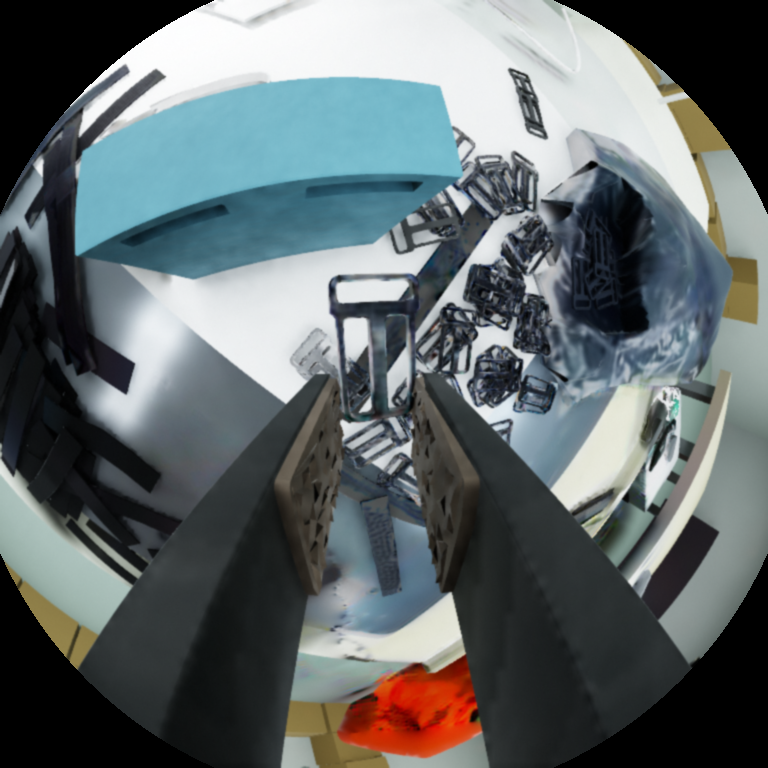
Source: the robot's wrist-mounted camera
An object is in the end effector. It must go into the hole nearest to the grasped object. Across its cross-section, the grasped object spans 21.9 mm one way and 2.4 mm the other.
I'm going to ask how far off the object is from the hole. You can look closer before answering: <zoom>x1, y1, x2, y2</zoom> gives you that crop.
<zoom>150, 100, 490, 440</zoom>
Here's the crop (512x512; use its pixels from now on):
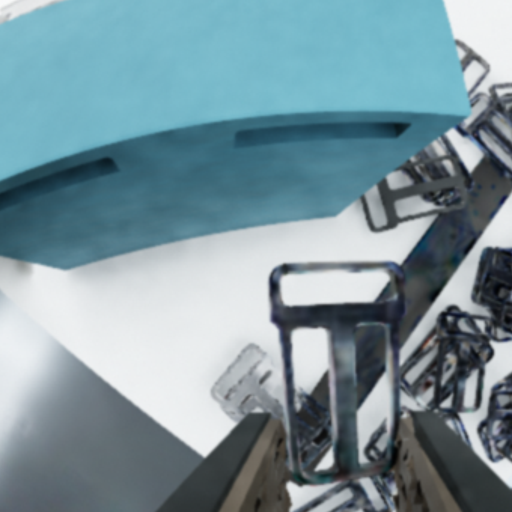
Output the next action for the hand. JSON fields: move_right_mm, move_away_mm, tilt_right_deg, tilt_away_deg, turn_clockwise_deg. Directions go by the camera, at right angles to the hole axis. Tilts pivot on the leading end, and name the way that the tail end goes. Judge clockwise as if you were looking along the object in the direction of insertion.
{"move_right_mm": 0.8, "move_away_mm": -3.2, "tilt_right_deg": 6, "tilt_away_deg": 1, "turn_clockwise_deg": -2}
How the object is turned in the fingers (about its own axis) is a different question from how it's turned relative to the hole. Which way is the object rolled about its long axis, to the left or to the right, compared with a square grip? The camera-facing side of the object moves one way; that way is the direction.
Right
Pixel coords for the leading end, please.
(337, 261)
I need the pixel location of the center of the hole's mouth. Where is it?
(323, 131)
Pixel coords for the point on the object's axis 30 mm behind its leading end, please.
(346, 446)
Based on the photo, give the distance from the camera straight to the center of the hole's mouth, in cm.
7.0 cm
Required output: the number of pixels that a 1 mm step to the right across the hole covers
6.7
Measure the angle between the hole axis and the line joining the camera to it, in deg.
69 deg
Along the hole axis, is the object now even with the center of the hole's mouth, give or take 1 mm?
No
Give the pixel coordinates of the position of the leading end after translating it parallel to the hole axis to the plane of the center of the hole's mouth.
(319, 139)
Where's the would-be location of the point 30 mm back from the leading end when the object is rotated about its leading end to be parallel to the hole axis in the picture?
(364, 443)
